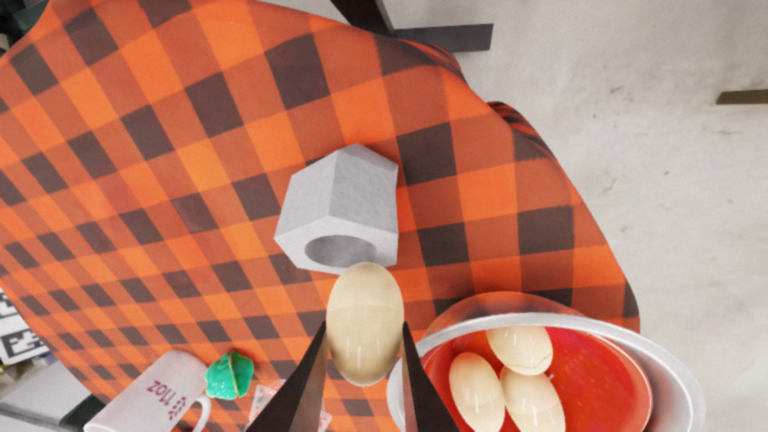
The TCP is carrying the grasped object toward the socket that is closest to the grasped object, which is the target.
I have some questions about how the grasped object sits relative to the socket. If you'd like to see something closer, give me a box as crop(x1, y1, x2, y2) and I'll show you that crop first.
crop(280, 200, 490, 410)
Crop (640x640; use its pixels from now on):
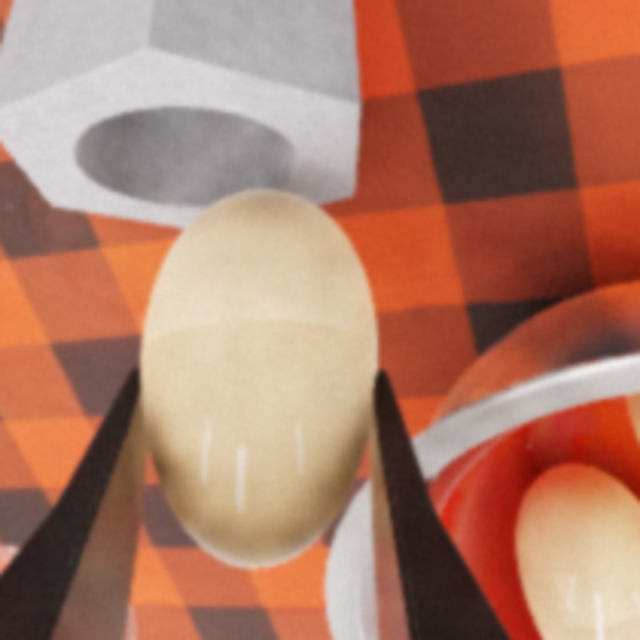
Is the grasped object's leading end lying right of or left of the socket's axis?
Right
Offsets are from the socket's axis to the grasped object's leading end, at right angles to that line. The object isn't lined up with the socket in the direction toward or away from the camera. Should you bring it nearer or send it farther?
Nearer
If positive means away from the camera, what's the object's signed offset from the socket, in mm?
+7.8 mm
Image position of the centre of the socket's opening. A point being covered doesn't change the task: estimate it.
(188, 163)
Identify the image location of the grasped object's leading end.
(263, 197)
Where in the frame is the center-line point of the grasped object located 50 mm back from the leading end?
(259, 462)
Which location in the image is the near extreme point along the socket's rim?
(185, 106)
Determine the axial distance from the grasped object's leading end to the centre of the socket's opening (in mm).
3.8 mm
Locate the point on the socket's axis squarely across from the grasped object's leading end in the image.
(187, 179)
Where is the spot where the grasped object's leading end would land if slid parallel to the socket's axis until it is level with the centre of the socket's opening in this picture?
(264, 181)
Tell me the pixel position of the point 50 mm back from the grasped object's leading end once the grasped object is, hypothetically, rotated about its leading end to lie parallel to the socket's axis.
(259, 461)
